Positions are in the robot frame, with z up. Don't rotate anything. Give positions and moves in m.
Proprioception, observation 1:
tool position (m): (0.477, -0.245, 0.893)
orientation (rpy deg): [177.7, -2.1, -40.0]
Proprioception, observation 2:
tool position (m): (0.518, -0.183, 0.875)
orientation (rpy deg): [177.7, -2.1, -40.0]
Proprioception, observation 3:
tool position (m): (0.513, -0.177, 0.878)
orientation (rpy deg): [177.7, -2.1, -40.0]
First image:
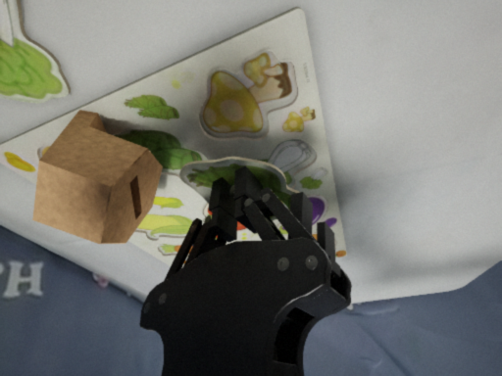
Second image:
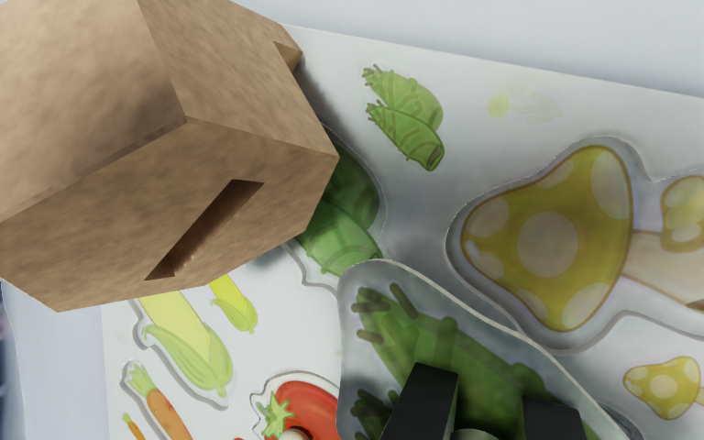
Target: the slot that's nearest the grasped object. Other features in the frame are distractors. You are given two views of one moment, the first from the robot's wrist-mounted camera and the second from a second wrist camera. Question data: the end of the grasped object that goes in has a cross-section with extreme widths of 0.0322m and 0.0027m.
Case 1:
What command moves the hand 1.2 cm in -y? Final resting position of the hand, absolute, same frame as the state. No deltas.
(0.513, -0.189, 0.878)
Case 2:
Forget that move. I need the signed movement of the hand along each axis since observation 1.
(0.036, 0.068, -0.015)
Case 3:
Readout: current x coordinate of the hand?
0.513
